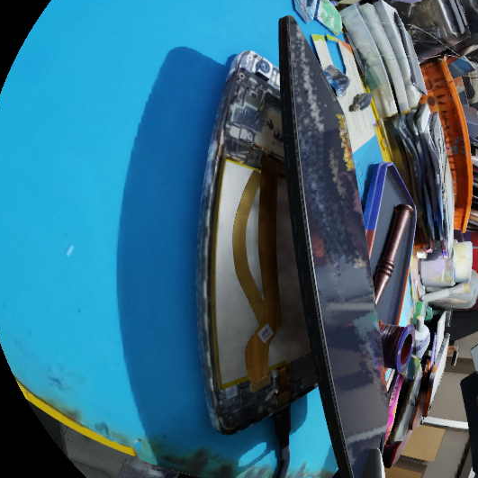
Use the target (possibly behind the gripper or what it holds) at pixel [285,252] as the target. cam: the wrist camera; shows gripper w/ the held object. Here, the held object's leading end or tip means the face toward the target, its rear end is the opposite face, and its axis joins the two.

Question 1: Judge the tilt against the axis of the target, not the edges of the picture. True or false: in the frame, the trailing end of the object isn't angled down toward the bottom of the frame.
True

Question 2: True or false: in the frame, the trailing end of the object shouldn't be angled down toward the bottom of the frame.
False

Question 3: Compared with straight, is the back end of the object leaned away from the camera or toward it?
Away from the camera

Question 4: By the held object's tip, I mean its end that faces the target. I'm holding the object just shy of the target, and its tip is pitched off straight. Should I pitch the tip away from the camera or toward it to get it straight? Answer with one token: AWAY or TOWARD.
AWAY

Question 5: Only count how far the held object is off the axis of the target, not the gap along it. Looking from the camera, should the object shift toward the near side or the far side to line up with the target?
Far side

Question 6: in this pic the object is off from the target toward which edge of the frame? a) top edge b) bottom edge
b

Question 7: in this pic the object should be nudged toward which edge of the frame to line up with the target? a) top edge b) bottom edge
a

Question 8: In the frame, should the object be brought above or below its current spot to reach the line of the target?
Above
